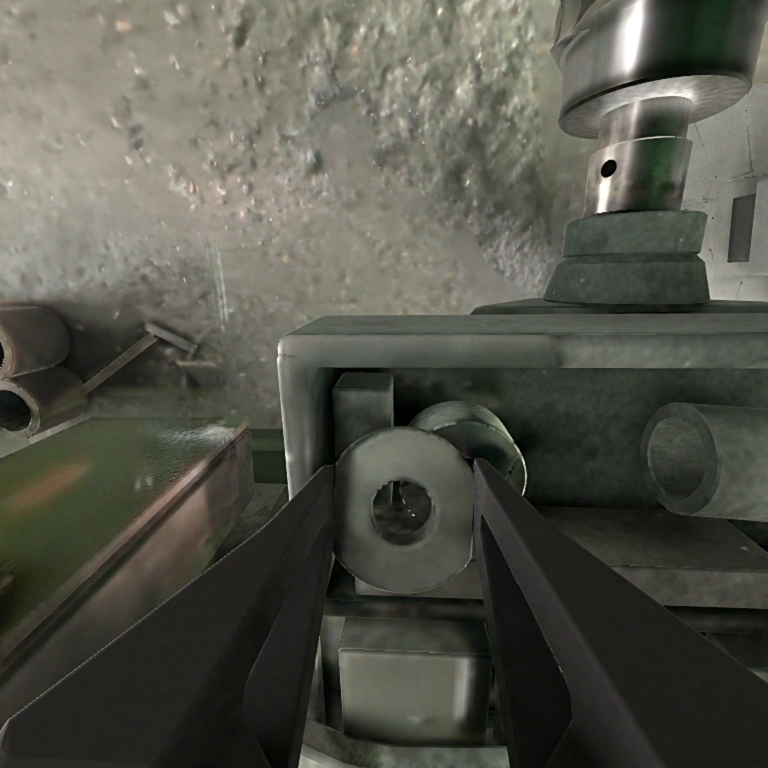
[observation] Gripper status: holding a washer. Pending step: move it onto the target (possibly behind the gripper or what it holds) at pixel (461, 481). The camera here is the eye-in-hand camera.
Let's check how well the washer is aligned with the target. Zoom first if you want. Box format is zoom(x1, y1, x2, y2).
zoom(210, 290, 620, 700)
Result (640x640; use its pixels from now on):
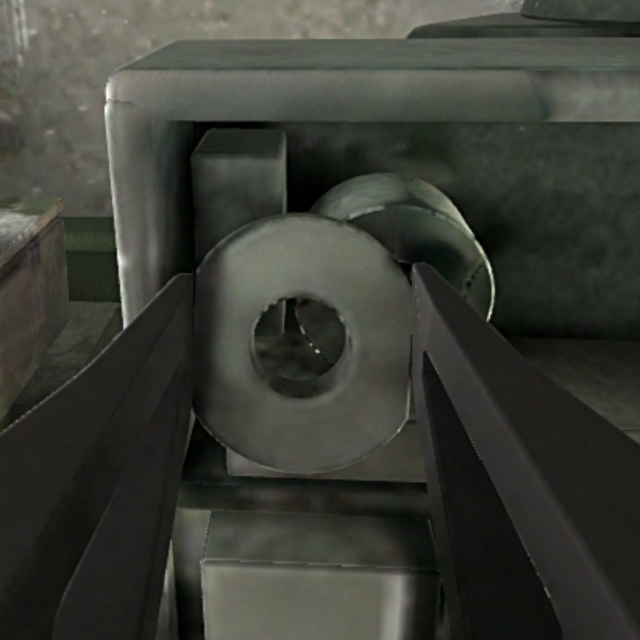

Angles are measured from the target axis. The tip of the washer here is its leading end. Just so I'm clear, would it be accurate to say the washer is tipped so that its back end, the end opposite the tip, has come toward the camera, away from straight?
Yes

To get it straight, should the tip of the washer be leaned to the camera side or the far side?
Lean it 15.4° to the camera side.
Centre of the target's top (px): [393, 299]
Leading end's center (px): [299, 333]
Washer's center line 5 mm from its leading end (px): [299, 342]
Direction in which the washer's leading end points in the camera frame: [0.06, -0.01, 1.00]
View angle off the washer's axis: 17.8°
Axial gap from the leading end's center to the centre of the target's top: 9.2 mm
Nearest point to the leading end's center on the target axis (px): [399, 324]
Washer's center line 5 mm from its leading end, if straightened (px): [299, 349]
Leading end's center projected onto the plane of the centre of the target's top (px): [300, 307]
